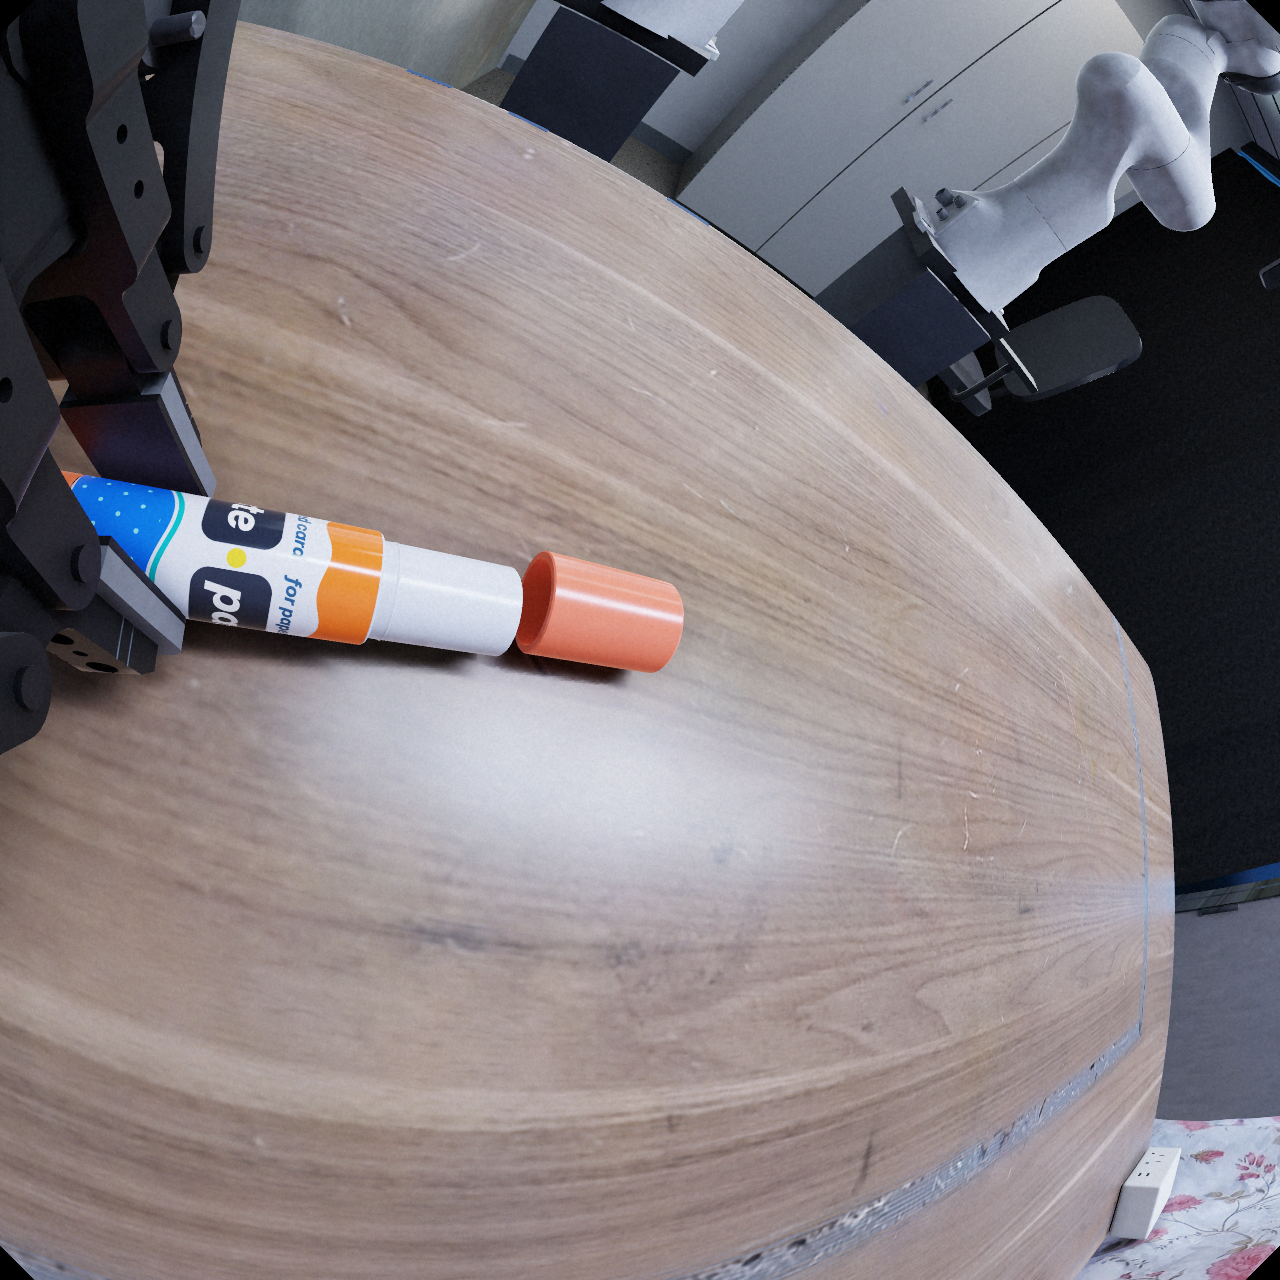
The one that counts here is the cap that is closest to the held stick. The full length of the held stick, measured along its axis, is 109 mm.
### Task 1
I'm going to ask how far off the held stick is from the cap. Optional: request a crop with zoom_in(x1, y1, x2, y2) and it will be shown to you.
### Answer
zoom_in(70, 440, 620, 990)
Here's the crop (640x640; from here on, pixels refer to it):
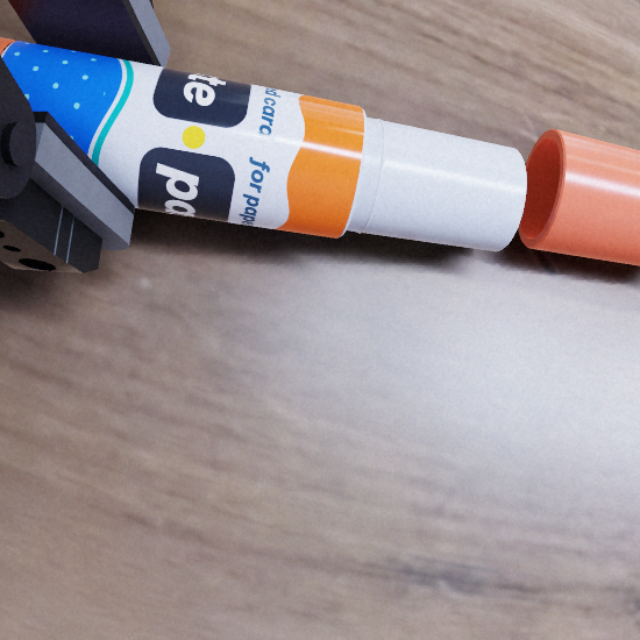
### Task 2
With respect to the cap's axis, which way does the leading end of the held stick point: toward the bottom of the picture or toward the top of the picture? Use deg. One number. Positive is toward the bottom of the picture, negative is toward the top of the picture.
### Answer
-1
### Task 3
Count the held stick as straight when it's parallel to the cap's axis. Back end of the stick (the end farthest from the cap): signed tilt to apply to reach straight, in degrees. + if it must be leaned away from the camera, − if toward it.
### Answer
6°
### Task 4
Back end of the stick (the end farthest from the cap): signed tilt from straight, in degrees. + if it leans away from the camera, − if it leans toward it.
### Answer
-6°
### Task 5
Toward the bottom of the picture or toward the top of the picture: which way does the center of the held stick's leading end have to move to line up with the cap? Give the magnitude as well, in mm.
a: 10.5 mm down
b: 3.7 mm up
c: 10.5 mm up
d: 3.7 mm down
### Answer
b
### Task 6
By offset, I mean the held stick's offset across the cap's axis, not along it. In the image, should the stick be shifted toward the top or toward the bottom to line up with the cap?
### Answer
Toward the top
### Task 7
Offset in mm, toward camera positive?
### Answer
3.1 mm
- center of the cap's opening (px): [538, 187]
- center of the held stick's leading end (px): [503, 199]
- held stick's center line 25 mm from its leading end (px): [382, 178]
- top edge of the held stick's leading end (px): [513, 148]
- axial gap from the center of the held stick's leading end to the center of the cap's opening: 7.9 mm
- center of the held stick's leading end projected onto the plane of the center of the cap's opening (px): [540, 206]
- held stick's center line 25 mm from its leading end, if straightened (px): [380, 175]
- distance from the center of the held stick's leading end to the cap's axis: 4.8 mm
